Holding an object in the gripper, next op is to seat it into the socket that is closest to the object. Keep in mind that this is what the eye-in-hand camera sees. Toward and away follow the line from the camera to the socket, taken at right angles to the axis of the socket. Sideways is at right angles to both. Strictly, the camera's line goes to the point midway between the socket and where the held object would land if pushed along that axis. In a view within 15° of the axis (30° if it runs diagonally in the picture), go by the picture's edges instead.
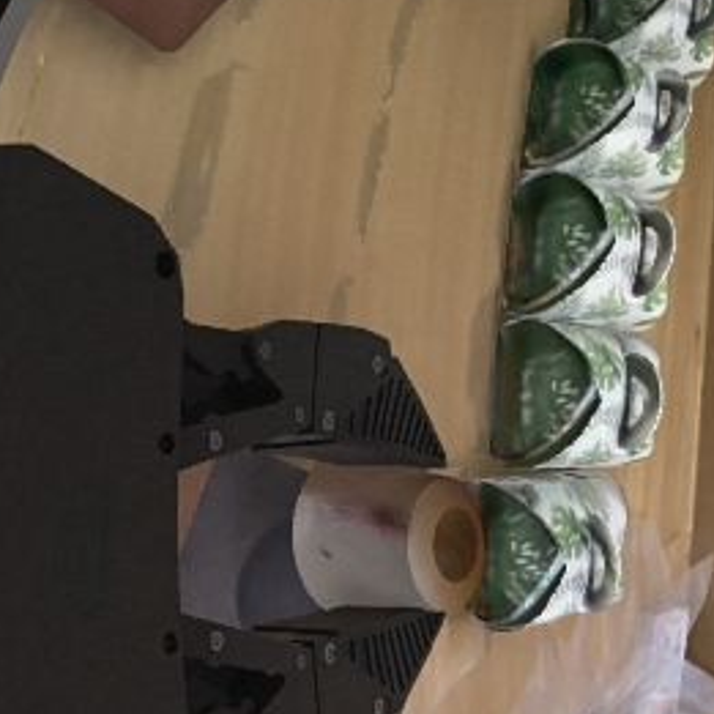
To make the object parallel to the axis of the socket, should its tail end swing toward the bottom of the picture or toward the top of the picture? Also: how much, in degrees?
Down, 17°
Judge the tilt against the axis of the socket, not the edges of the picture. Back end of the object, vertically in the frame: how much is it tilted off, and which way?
17°, up
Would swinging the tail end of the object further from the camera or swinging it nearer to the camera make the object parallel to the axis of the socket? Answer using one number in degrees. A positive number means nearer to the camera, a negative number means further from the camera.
12
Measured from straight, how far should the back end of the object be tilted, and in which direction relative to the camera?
12°, toward the camera
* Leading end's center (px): (351, 533)
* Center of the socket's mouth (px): (308, 591)
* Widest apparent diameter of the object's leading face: 165 px
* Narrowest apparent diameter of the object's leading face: 113 px
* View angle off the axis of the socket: 28°
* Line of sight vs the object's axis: 45°
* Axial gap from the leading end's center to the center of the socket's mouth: 21.4 mm
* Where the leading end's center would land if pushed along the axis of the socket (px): (324, 522)
